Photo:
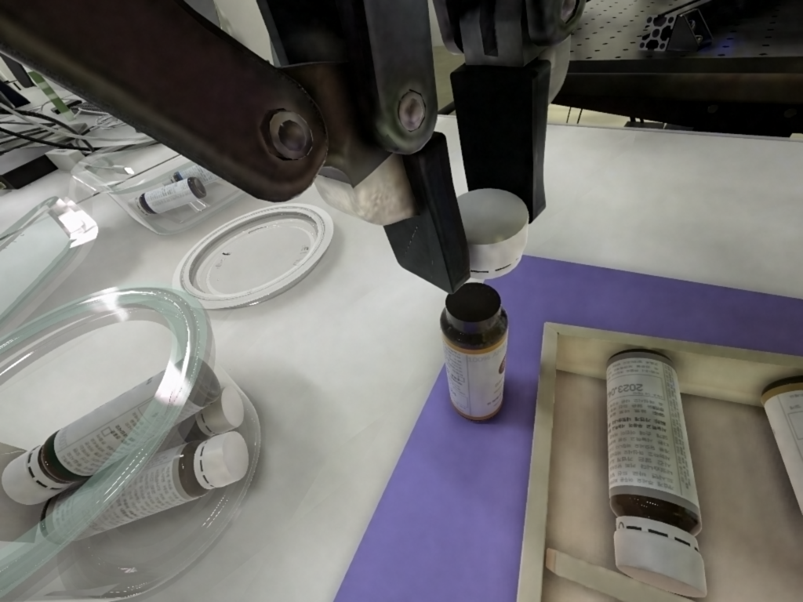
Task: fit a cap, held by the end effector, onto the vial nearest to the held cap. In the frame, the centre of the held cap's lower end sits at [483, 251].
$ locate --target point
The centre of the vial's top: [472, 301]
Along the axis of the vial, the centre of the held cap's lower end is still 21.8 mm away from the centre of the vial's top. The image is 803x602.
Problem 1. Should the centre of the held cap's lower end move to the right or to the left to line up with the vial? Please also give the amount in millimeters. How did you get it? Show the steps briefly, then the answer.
Leading end at [483, 251], vial at [472, 301]
Gap along the axis ≈ 21.8 mm
Pushed straight on, it lands at [484, 303]
Its miss has a component of 11.7 px to the right
Scale that way ≈ 3.08 px/mm
Offset = 11.7 / 3.08 = 3.8 mm
So: 3.8 mm left
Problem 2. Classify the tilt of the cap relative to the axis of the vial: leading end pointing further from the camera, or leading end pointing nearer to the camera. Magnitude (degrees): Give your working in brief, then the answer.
Leading end at [483, 251]
10 mm back along its center line: [484, 224]
If it were straight, that would be at [483, 221]
The difference has a component of 3.0 px nearer to the camera
At about 2.21 px/mm, that's 3.0 / 2.21 = 1.4 mm
Its upper end leans asin(1.4 / 10) = 8° that way, so its leading end points further from the camera
So: 8° further
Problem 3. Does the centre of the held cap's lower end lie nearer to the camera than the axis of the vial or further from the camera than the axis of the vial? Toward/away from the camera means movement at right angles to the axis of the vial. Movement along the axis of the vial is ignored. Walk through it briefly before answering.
Leading end at [483, 251], vial at [472, 301]
Gap along the axis ≈ 21.8 mm
Pushed straight on, it lands at [484, 303]
Its miss has a component of 2.2 px nearer to the camera
Scale that way ≈ 2.21 px/mm
Offset = 2.2 / 2.21 = 1.0 mm
So: nearer
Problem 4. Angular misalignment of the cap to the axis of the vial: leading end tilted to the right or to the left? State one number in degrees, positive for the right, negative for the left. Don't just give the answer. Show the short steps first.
Leading end at [483, 251]
10 mm back along its center line: [484, 224]
If it were straight, that would be at [483, 221]
The difference has a component of 0.1 px to the right
At about 3.96 px/mm, that's 0.1 / 3.96 = 0.0 mm
Its upper end leans asin(0.0 / 10) = 0° that way
So: 0
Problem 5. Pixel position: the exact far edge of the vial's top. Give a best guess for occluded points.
[472, 282]
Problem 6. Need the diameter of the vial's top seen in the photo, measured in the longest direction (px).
56
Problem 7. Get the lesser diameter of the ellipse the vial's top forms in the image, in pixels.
40
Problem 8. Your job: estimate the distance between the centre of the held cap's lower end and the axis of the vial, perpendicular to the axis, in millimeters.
3.9
